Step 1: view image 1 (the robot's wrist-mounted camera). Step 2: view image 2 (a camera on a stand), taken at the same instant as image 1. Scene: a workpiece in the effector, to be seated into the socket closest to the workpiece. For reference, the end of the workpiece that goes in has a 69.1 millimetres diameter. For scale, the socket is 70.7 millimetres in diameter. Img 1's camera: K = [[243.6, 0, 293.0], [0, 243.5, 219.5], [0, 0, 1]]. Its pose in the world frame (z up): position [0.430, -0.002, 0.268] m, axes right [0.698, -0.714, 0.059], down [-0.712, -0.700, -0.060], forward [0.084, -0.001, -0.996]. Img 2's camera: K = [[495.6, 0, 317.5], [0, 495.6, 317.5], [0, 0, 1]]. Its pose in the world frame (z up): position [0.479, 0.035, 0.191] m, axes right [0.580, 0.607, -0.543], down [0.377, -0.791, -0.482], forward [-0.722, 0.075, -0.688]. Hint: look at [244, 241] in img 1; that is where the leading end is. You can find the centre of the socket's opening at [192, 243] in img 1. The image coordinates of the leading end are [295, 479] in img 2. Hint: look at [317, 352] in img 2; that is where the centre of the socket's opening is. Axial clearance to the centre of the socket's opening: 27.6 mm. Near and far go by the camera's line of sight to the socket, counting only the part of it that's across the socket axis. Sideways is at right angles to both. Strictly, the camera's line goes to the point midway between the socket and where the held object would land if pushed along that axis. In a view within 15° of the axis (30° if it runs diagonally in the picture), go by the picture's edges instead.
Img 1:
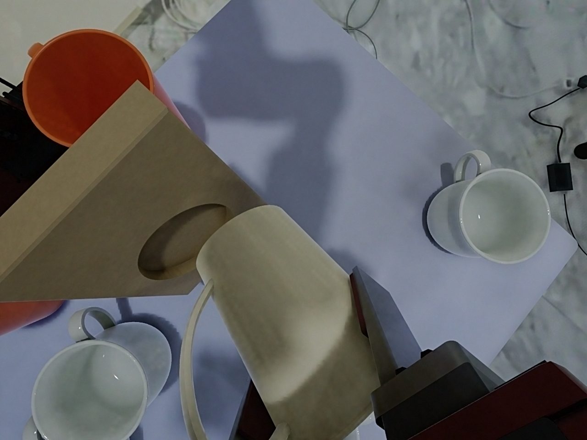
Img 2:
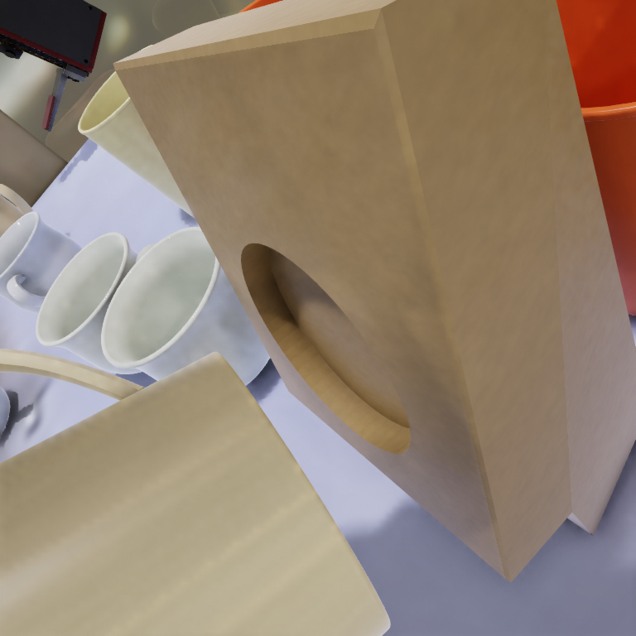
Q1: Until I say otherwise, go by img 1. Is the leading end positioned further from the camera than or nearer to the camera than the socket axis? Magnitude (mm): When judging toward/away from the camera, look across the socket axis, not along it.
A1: nearer, 5.1 mm
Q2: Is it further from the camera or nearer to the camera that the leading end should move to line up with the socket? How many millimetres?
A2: further, 5.1 mm
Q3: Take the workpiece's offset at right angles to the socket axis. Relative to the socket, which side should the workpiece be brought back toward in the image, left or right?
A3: Left
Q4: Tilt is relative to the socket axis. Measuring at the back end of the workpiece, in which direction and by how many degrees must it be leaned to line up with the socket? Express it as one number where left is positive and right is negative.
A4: -6°
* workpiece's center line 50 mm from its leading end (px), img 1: [288, 302]
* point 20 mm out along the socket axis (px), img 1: [208, 262]
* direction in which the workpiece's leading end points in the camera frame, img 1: [-0.61, -0.69, 0.38]
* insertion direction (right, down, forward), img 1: [-0.69, -0.63, 0.35]
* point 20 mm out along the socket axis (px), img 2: [260, 396]
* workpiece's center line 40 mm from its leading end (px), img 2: [132, 595]
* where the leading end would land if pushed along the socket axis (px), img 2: [383, 402]
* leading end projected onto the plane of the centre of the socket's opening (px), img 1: [220, 216]
